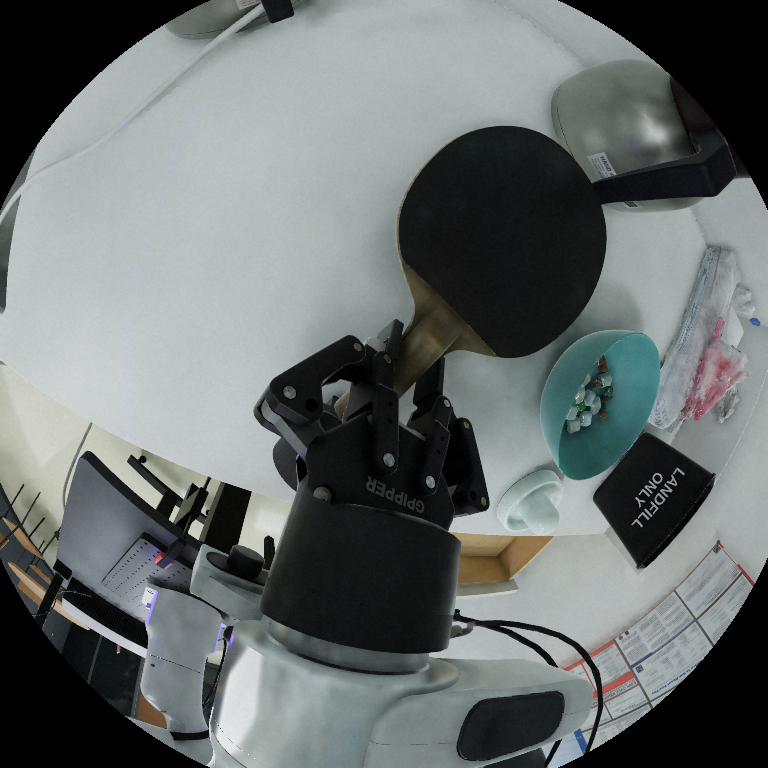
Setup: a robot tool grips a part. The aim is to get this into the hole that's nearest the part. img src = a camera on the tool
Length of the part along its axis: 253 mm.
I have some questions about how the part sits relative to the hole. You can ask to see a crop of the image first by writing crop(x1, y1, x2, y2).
crop(220, 280, 470, 530)
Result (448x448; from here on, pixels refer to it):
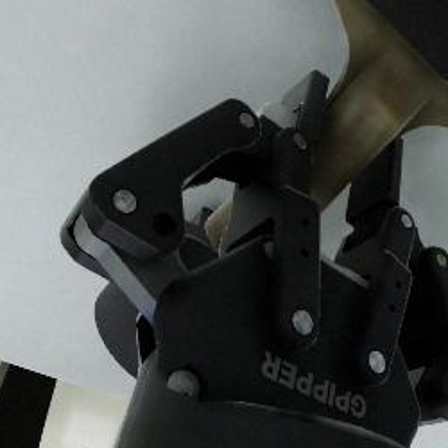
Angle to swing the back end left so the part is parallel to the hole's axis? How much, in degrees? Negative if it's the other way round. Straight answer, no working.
0
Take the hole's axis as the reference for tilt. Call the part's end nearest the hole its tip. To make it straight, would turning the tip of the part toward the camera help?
Yes
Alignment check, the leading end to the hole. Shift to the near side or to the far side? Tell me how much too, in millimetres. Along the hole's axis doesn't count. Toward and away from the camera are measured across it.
Near side, 7.1 mm
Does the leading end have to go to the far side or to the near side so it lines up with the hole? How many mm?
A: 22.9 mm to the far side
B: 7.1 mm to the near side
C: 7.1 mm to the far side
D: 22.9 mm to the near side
B
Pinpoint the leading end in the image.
(236,249)
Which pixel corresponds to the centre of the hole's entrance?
(217,272)
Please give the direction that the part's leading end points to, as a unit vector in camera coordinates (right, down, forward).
[-0.66, 0.71, 0.26]
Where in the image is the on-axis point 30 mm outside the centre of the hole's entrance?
(267,218)
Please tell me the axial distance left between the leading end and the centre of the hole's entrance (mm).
9.7 mm
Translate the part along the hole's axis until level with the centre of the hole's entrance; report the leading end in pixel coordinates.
(221,266)
